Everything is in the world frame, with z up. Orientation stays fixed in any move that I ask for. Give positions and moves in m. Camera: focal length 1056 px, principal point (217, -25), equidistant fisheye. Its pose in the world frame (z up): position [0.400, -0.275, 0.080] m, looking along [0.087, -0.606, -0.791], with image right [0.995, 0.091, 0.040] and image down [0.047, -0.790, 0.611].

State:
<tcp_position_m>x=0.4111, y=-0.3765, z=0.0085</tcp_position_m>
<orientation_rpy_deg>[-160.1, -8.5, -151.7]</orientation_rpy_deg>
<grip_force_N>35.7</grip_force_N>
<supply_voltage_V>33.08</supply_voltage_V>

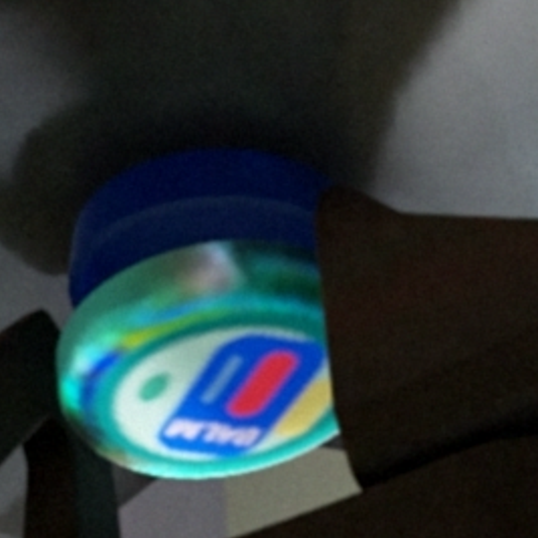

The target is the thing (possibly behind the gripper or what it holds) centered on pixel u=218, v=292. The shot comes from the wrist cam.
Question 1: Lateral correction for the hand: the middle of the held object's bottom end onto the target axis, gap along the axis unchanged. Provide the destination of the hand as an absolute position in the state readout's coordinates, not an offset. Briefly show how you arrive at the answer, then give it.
Now at x=0.4111, y=-0.3765, z=0.0085
Move by x=0.0001, y=0.0017, z=0.0000
x: 0.4111 + 0.0001 = 0.4112
y: -0.3765 + 0.0017 = -0.3748
z: 0.0085 + 0.0000 = 0.0085
=> x=0.4112, y=-0.3748, z=0.0085

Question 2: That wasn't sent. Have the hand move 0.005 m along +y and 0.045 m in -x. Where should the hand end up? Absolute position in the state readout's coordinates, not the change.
x=0.3661, y=-0.3715, z=0.0085

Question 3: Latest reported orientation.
[-160.1, -8.5, -151.7]
